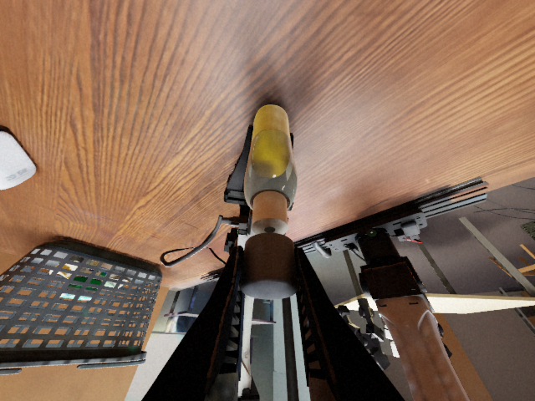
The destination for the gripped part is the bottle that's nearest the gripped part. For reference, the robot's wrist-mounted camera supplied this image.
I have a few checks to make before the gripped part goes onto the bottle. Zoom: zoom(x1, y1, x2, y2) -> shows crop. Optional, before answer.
zoom(200, 200, 320, 320)
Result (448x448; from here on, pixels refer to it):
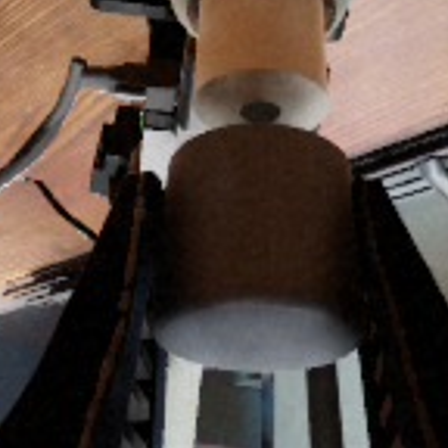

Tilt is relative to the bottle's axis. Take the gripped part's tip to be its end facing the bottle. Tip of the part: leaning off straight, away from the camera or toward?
Away

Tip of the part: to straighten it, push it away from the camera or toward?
Toward

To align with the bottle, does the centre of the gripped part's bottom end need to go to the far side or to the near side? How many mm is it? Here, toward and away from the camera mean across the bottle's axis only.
0.7 mm to the far side

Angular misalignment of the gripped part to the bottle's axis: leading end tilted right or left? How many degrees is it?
0 deg
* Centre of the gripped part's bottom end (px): [259, 176]
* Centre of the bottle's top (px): [260, 112]
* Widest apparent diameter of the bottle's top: 136 px
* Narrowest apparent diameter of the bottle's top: 71 px
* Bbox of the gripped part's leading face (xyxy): [167, 122, 351, 220]
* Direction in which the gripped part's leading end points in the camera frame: [0.01, -0.69, 0.73]
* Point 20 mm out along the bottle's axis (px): [259, 215]
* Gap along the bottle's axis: 13.4 mm
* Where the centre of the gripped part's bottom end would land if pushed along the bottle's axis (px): [259, 110]
